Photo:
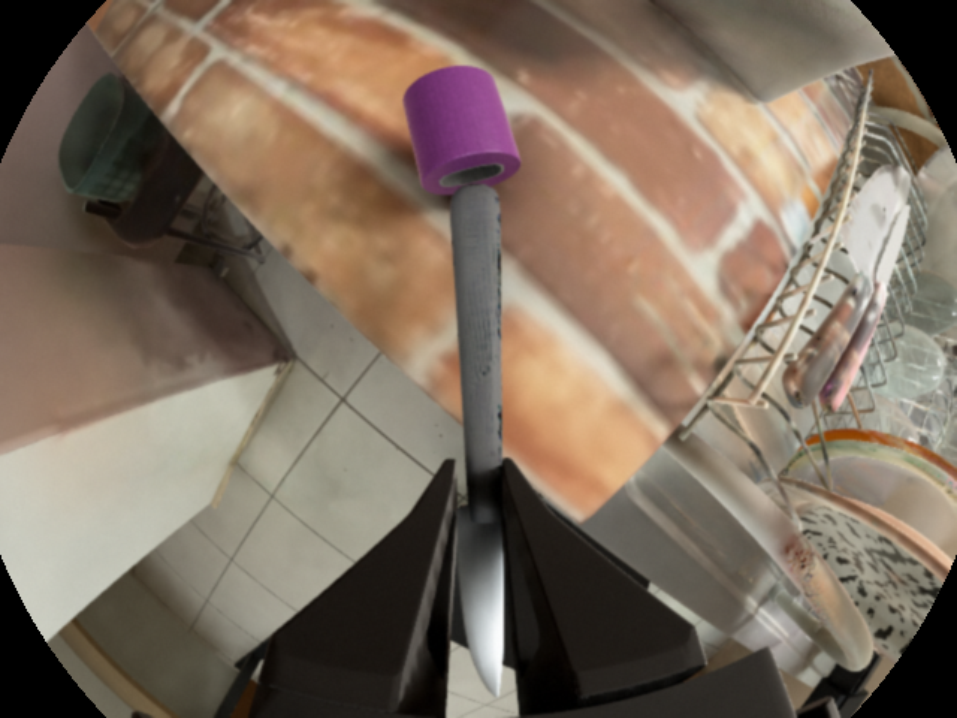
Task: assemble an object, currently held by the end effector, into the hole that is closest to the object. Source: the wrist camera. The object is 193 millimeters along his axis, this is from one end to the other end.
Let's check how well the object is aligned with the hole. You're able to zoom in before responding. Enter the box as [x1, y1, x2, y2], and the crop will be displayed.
[390, 130, 660, 400]
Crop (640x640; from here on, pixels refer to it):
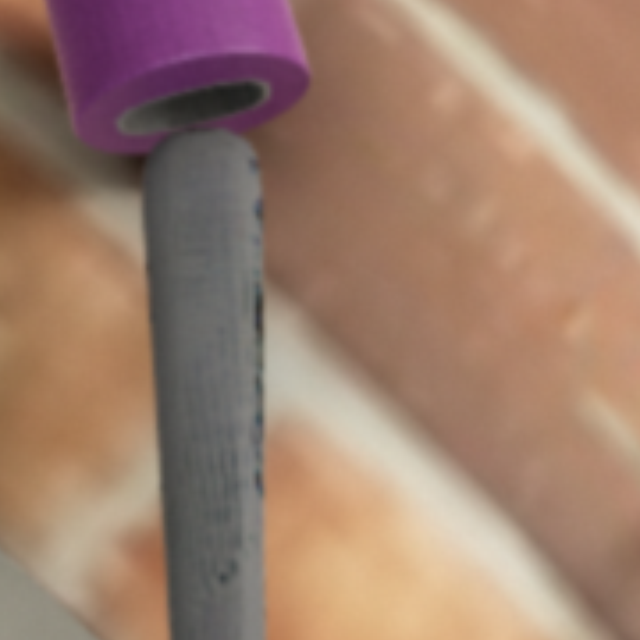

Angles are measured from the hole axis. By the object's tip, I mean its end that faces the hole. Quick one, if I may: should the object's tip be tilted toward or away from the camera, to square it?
Toward

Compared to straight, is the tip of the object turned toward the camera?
No

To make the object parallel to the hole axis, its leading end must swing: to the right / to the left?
Left

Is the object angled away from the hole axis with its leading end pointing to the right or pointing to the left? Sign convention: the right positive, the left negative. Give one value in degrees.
+11
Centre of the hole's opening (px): [193, 107]
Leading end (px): [200, 134]
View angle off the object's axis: 62 degrees
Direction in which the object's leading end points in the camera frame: [-0.03, -1.00, 0.00]
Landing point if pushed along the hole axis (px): [192, 107]
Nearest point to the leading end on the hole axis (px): [201, 135]
